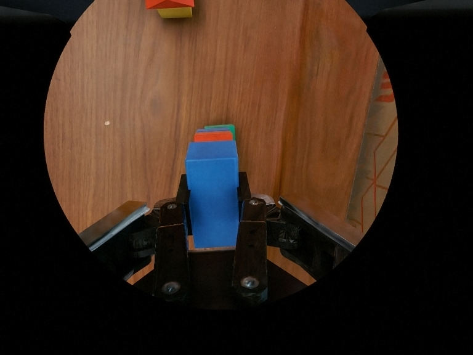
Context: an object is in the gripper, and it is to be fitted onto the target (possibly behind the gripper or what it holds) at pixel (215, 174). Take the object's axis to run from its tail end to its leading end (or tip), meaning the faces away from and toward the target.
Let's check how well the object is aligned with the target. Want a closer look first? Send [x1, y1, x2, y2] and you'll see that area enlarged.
[110, 100, 290, 280]
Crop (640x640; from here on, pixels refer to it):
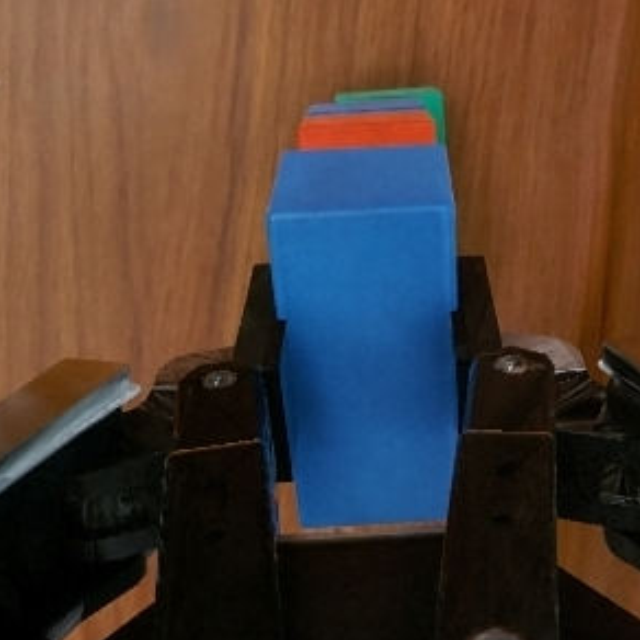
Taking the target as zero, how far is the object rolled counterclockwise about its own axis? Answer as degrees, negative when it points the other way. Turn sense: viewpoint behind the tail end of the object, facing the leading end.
-0.3
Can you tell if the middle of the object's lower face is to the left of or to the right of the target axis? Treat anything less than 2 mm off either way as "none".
none
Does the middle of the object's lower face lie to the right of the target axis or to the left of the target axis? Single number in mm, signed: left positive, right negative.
0.7
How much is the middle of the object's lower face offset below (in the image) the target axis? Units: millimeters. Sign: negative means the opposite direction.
-0.2
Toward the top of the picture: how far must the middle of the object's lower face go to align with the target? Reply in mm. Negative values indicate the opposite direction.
-0.2
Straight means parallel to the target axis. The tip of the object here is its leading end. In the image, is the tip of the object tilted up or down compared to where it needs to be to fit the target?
up
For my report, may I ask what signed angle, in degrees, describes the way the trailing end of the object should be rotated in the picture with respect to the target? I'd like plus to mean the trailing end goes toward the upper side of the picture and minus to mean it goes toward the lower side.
+12.9°
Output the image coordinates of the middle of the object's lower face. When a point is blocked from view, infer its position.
[373, 297]
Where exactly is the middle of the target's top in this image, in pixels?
[375, 264]
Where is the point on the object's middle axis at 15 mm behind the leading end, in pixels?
[373, 336]
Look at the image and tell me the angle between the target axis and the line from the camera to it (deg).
12.4
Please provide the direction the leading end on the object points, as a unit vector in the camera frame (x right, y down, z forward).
[-0.06, -0.44, 0.90]
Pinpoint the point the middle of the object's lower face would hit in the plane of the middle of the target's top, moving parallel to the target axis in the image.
[372, 263]
